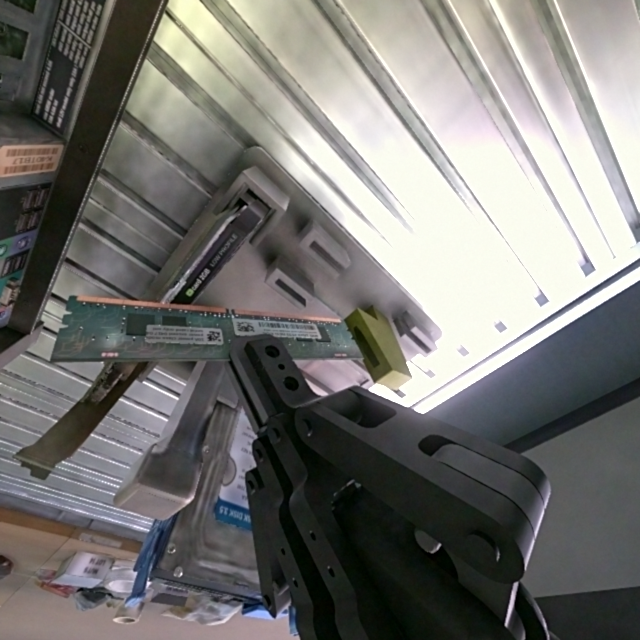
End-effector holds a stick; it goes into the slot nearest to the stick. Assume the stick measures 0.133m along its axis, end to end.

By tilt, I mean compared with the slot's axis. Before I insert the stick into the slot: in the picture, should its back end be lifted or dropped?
Lifted
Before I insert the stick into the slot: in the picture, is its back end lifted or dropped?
Dropped
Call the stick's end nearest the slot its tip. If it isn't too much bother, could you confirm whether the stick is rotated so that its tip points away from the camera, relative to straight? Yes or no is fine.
No
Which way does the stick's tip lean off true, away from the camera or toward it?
Toward
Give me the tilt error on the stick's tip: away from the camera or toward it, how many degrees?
Toward the camera, 9°
